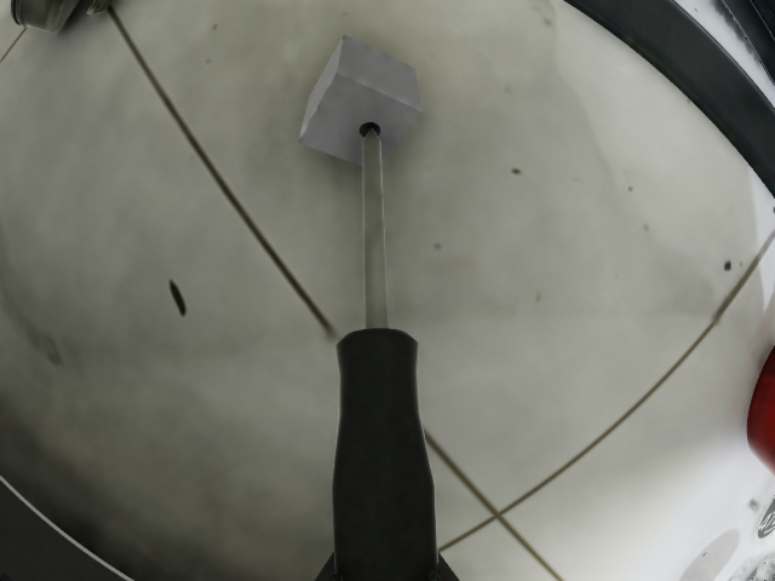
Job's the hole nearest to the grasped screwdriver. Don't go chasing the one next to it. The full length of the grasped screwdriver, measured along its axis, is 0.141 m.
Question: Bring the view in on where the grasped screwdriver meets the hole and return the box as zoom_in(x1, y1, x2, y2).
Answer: zoom_in(300, 70, 430, 200)
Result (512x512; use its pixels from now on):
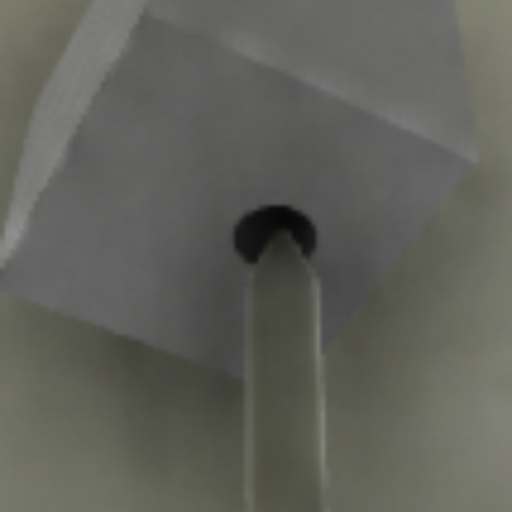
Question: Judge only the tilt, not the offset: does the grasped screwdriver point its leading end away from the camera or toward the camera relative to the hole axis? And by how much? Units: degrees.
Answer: toward, 4 deg
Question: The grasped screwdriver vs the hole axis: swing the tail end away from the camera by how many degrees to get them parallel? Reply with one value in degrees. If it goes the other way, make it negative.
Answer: -4
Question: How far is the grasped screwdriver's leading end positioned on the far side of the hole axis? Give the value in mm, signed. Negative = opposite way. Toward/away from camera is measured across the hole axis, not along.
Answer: -2
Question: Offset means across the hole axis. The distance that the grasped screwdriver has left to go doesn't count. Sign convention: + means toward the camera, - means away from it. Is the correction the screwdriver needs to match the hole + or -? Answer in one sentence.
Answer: The correction is -.
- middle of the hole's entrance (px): [275, 238]
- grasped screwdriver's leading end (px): [281, 233]
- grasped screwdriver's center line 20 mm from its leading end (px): [285, 437]
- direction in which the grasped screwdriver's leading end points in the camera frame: [-0.04, -0.91, 0.41]
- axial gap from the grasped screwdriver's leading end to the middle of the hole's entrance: 2 mm
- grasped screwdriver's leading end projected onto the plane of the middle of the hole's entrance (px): [281, 219]
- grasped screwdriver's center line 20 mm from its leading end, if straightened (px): [278, 422]
